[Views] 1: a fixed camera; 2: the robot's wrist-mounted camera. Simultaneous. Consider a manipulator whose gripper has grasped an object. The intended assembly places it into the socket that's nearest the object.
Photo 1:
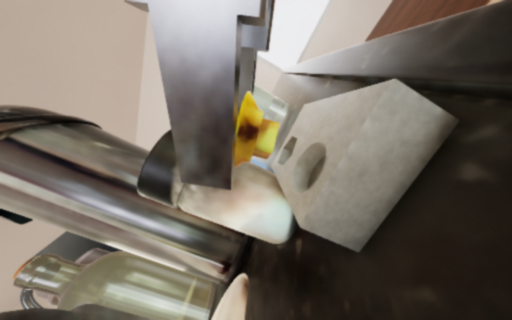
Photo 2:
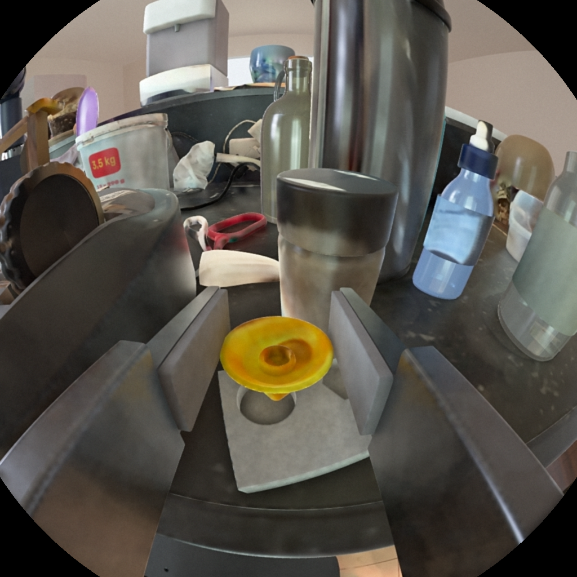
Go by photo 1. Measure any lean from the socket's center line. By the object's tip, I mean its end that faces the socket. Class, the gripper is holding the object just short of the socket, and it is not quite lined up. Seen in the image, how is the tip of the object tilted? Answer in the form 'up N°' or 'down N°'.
up 11°
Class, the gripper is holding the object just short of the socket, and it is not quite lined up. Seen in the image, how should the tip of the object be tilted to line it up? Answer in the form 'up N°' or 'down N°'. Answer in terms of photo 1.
down 11°
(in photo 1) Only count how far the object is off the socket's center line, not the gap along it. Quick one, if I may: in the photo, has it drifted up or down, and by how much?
Up, 3.6 mm
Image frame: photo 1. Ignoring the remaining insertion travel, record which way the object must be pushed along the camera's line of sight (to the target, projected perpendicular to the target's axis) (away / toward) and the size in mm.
Toward, 4.2 mm
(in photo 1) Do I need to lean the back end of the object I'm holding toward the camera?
Yes.
